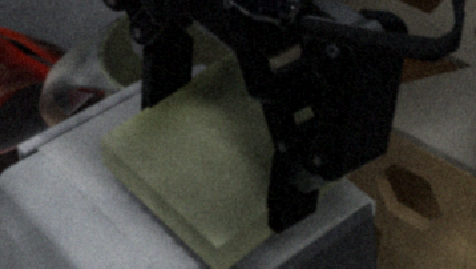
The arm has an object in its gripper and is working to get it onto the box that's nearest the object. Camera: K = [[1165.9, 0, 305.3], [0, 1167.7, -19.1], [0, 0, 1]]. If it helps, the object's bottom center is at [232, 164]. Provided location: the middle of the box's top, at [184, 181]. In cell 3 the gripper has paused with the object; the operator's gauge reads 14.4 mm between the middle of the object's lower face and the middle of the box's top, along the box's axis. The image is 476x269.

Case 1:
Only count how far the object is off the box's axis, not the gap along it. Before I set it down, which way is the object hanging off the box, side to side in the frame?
Right
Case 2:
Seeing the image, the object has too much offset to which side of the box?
The right
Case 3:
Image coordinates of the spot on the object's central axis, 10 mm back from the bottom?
[229, 148]
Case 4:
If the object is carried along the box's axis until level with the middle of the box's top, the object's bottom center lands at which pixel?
[232, 188]
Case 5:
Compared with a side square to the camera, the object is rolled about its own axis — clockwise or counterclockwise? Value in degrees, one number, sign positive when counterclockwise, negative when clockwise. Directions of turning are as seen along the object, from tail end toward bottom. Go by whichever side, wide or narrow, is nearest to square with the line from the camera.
33
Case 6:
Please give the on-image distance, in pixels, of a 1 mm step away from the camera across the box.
1.8
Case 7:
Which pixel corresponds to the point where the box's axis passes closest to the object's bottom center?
[183, 157]
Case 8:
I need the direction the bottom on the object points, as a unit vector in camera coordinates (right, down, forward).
[0.06, 0.76, 0.65]
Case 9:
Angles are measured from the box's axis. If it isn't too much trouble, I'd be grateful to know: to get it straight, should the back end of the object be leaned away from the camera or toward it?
Away
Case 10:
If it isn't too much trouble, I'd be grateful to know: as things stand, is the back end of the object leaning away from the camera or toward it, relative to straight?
Toward
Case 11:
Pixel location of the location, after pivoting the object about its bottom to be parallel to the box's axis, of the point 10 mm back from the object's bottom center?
[232, 147]
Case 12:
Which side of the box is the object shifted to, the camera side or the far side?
The camera side, 5.3 mm.
